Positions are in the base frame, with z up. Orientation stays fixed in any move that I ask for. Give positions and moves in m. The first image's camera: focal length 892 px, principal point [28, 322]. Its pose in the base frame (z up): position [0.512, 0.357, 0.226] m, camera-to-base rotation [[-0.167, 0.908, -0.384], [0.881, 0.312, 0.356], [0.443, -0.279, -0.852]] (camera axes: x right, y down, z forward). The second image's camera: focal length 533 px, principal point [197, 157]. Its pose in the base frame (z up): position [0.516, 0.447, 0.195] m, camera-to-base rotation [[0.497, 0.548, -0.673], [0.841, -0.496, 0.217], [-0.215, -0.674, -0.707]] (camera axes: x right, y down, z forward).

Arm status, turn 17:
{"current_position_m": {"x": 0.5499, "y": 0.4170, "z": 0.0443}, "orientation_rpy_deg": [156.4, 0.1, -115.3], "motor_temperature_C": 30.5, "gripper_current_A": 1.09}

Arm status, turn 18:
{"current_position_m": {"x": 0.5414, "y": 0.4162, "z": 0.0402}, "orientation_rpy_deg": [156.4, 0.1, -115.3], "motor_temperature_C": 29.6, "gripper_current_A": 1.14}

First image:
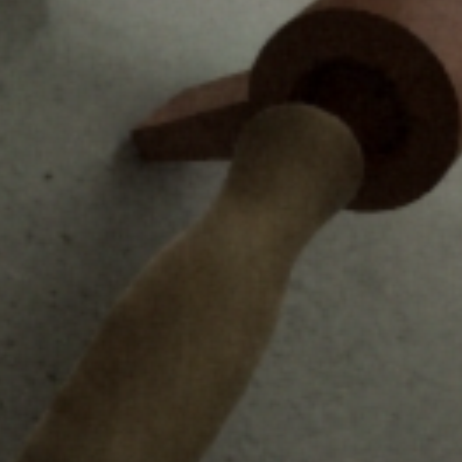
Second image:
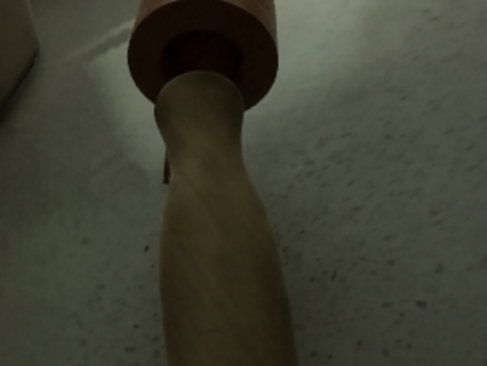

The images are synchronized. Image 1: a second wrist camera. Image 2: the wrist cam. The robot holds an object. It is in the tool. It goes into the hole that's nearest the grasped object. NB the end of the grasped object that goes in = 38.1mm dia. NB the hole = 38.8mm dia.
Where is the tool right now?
{"x": 0.5414, "y": 0.4162, "z": 0.0402}
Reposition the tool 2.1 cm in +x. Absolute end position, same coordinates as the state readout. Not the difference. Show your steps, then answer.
Now at {"x": 0.5414, "y": 0.4162, "z": 0.0402}
Move by {"x": 0.0210, "y": 0.0000, "z": 0.0000}
x: 0.5414 + 0.0210 = 0.5624
y: 0.4162 + 0.0000 = 0.4162
z: 0.0402 + 0.0000 = 0.0402
Answer: {"x": 0.5624, "y": 0.4162, "z": 0.0402}
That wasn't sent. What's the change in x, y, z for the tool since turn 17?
{"x": -0.0085, "y": -0.0008, "z": -0.0041}
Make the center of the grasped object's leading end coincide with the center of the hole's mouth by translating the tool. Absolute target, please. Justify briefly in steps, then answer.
Now at {"x": 0.5414, "y": 0.4162, "z": 0.0402}
Move by {"x": -0.0171, "y": 0.0129, "z": 0.0023}
x: 0.5414 - 0.0171 = 0.5243
y: 0.4162 + 0.0129 = 0.4291
z: 0.0402 + 0.0023 = 0.0425
Answer: {"x": 0.5243, "y": 0.4291, "z": 0.0425}
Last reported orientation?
[156.4, 0.1, -115.3]
